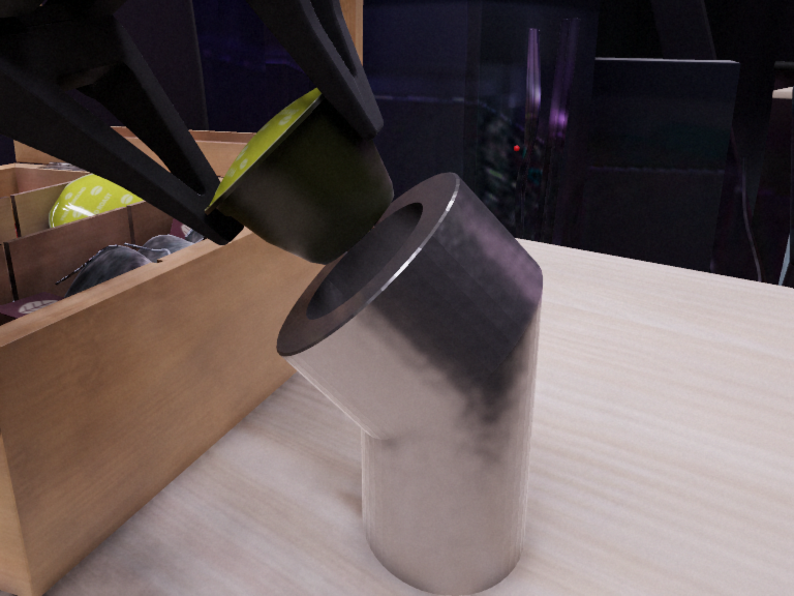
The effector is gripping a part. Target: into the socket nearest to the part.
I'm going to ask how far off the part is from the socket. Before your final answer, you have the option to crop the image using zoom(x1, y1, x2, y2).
zoom(210, 90, 490, 370)
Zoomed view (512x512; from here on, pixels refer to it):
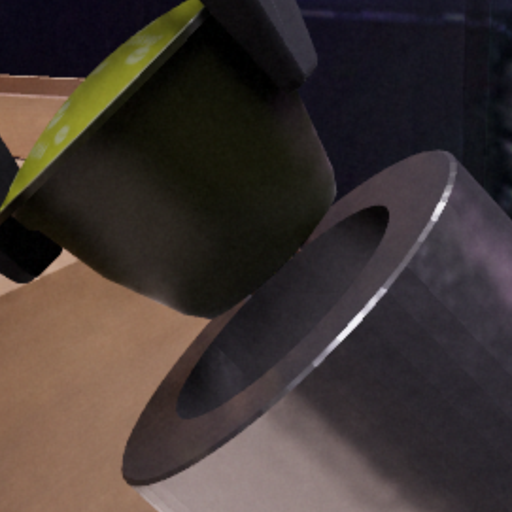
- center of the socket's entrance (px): (280, 309)
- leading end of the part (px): (274, 257)
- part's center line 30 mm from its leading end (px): (137, 119)
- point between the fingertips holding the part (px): (168, 178)
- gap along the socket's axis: 5.1 mm
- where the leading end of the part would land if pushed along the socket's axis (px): (296, 279)
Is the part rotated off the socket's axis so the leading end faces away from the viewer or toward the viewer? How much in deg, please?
toward, 1°
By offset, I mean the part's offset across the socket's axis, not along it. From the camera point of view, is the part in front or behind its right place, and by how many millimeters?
Behind, 7.0 mm
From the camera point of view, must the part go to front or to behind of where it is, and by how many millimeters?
To front, 7.0 mm
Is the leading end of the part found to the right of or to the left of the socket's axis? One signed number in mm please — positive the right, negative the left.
5.2
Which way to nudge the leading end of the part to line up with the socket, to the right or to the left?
left
